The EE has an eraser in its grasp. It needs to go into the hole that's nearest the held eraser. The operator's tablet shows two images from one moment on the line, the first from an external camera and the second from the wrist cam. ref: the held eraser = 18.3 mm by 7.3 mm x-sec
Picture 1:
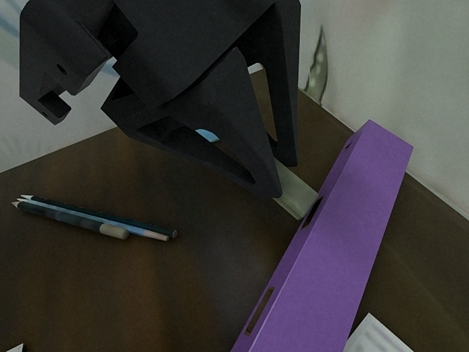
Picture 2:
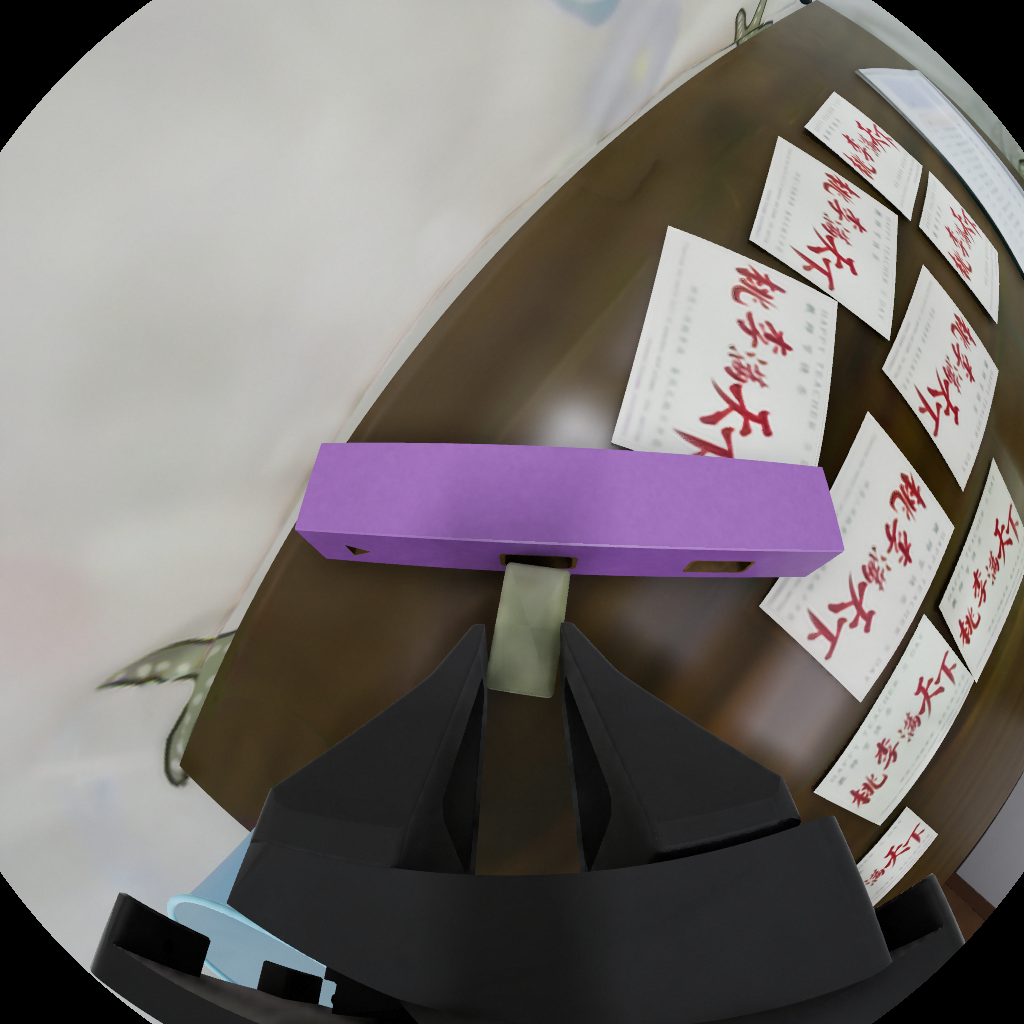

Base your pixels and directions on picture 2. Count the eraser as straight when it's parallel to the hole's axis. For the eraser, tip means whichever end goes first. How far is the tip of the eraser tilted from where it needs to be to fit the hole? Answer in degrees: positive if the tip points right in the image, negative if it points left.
+6°
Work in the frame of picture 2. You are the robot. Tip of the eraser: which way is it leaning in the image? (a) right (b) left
a
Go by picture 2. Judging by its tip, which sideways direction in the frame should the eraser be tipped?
Left
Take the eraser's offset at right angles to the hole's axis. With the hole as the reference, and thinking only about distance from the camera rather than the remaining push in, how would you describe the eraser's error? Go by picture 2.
Closer to the camera than the target
